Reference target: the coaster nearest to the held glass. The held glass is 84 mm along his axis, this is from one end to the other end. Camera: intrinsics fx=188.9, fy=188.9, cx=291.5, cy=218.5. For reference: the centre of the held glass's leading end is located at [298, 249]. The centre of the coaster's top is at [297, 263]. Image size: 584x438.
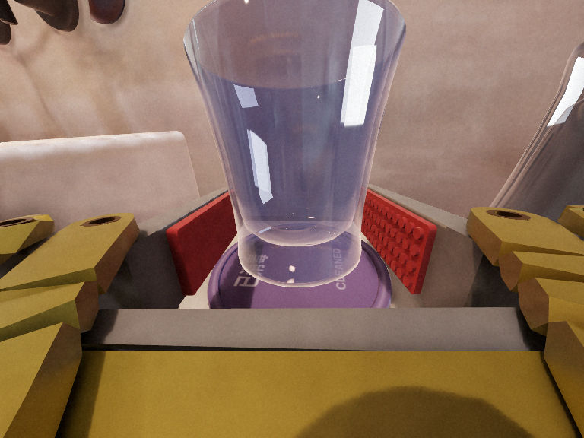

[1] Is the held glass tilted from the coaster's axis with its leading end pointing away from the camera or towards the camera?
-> towards

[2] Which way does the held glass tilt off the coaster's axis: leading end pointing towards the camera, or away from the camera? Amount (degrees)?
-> towards, 6.4°

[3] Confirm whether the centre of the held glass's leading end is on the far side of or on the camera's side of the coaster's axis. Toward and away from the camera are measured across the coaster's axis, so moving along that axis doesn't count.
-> far side

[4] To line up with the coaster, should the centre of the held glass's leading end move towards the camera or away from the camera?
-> towards

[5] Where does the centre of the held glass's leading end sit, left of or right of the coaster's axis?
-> right

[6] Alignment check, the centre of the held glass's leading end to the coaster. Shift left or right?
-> left
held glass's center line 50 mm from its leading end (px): [296, 151]
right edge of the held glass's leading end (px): [356, 248]
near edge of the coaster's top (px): [301, 358]
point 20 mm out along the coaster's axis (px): [295, 230]
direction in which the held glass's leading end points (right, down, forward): [0.04, 0.93, 0.35]
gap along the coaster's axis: 4 mm
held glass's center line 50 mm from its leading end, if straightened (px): [294, 153]
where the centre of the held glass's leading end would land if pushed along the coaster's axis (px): [299, 255]
